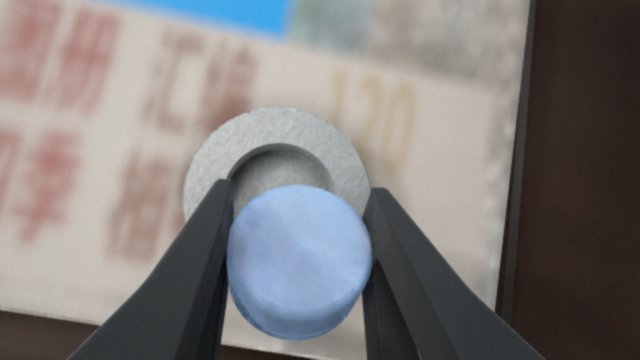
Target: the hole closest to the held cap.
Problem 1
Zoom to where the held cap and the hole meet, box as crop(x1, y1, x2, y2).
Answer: crop(150, 0, 510, 360)
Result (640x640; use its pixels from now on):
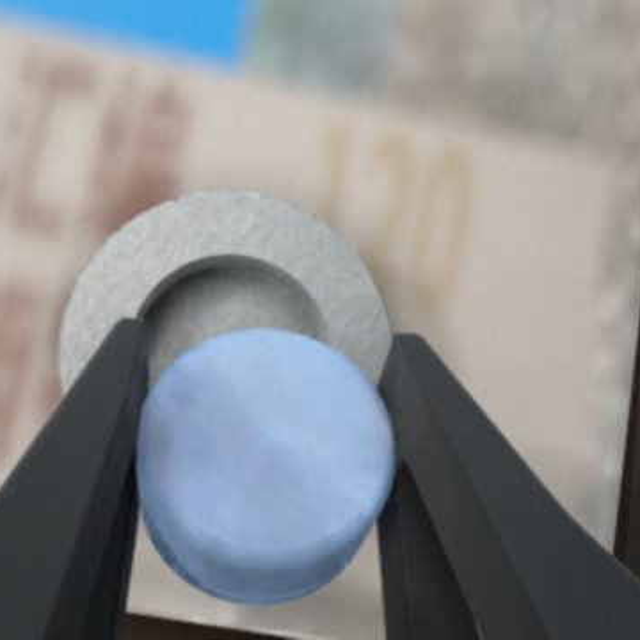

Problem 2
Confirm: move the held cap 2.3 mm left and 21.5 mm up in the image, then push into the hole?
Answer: No. Tilt the held cap's top 24.9 deg down in the image, pivoting on its leading end. Then make that move, and guide it straight in.

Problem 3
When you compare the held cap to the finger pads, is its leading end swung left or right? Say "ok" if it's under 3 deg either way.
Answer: ok
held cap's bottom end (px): [258, 486]
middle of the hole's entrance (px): [231, 352]
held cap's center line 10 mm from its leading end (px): [264, 454]
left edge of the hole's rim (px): [128, 350]
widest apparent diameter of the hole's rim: 203 px
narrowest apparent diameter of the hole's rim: 199 px
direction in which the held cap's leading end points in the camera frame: [-0.13, 0.56, 0.82]
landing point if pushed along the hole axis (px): [242, 476]
